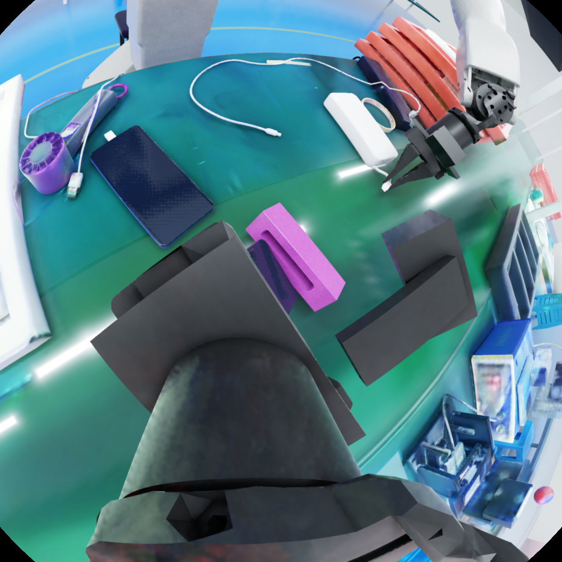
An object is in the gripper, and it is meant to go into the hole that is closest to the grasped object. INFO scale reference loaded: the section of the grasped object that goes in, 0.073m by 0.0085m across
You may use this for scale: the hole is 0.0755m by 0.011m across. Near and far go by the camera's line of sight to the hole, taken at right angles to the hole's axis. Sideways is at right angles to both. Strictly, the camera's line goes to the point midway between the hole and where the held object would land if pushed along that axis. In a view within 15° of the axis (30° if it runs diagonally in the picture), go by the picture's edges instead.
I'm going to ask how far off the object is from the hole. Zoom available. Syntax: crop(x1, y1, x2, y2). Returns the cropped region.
crop(210, 210, 340, 340)
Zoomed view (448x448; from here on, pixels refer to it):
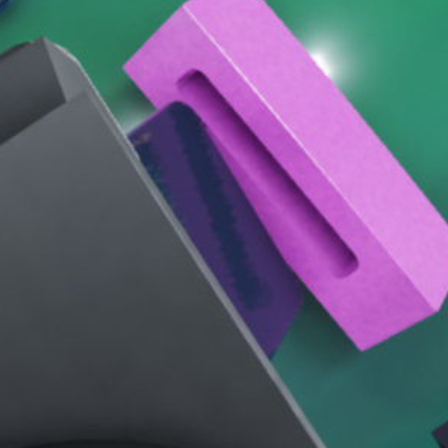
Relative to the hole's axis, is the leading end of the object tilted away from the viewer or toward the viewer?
away
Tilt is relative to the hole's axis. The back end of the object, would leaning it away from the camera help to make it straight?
Yes
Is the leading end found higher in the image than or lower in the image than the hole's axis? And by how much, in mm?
0.0 mm
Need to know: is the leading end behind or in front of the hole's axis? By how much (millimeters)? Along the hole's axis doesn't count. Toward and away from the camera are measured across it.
behind, 14.1 mm
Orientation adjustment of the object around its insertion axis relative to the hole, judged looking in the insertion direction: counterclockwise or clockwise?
counterclockwise
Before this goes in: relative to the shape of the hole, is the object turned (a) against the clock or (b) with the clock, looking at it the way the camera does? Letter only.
b
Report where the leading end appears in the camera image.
(239, 203)
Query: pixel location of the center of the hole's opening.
(268, 174)
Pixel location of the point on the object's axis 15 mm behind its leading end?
(220, 224)
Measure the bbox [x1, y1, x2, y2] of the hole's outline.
[176, 71, 358, 277]
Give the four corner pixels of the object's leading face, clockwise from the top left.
(169, 111), (191, 99), (306, 291), (284, 300)
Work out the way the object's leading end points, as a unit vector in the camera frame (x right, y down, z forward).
[0.35, -0.44, 0.83]
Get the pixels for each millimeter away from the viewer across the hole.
2.8
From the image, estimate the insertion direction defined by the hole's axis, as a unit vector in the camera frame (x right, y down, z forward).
[0.44, -0.47, 0.76]
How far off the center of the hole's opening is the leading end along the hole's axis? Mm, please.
1.1 mm
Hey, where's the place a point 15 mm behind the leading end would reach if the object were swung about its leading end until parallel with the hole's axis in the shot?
(215, 226)
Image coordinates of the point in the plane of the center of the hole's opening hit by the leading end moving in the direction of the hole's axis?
(241, 201)
